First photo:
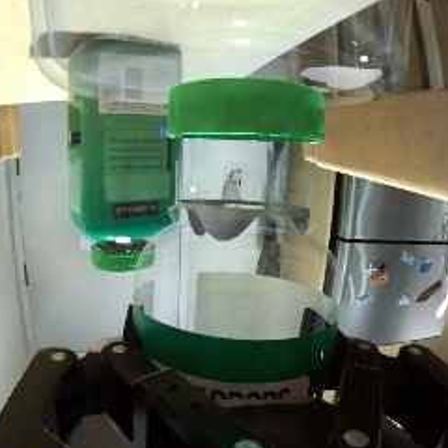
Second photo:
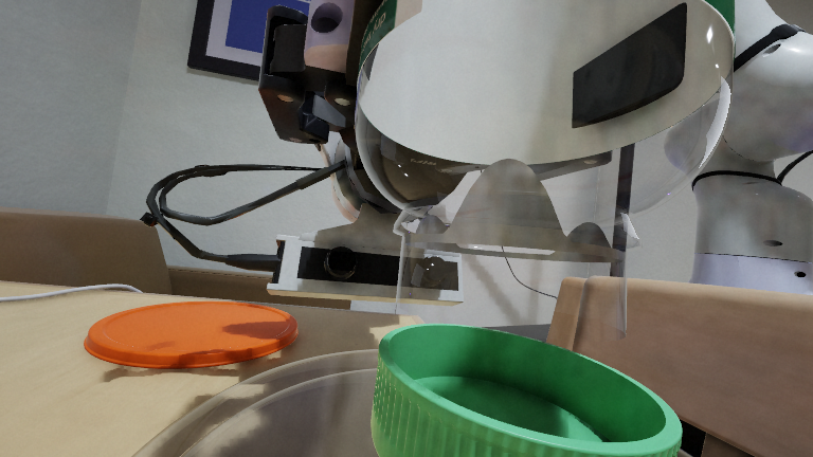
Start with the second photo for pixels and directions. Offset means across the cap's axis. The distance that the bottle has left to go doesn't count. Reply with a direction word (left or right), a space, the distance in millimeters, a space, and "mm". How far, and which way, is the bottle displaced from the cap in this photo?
left 3.4 mm
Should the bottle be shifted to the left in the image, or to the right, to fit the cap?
It should be shifted to the right.
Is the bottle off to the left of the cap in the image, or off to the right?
It's off to the left.
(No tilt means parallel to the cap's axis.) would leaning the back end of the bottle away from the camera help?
no
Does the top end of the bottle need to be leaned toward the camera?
Yes
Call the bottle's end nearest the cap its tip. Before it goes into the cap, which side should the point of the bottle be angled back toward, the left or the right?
It should be angled back toward the left.
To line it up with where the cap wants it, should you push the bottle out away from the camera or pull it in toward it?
Pull in
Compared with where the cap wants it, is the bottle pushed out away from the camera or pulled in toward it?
Pushed out
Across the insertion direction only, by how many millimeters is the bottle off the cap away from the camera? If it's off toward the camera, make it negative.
+3.5 mm
